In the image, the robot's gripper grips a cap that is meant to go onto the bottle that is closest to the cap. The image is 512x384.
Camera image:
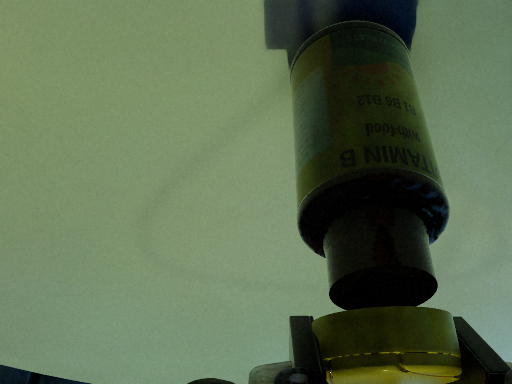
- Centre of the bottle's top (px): [382, 291]
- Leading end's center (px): [380, 321]
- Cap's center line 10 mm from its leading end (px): [384, 357]
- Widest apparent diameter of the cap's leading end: 140 px
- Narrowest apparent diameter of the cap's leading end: 26 px
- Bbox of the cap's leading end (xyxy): [312, 306, 452, 333]
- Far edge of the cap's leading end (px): [383, 332]
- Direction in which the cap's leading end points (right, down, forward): [-0.01, -0.91, 0.42]
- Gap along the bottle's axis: 10.5 mm
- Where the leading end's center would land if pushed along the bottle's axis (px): [375, 288]
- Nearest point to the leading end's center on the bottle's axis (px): [387, 324]
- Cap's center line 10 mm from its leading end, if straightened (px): [385, 355]
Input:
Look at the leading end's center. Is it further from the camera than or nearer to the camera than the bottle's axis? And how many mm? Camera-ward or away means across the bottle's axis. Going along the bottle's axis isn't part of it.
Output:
2.5 mm nearer
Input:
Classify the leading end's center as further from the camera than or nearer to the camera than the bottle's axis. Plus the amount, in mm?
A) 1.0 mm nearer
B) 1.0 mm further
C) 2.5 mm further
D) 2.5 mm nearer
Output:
D
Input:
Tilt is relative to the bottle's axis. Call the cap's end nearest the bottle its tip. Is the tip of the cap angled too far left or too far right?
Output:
Too far right
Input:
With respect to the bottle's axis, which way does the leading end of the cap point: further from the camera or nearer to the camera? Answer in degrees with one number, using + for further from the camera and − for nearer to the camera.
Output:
-13
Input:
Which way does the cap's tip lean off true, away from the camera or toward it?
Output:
Toward
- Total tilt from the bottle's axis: 13°
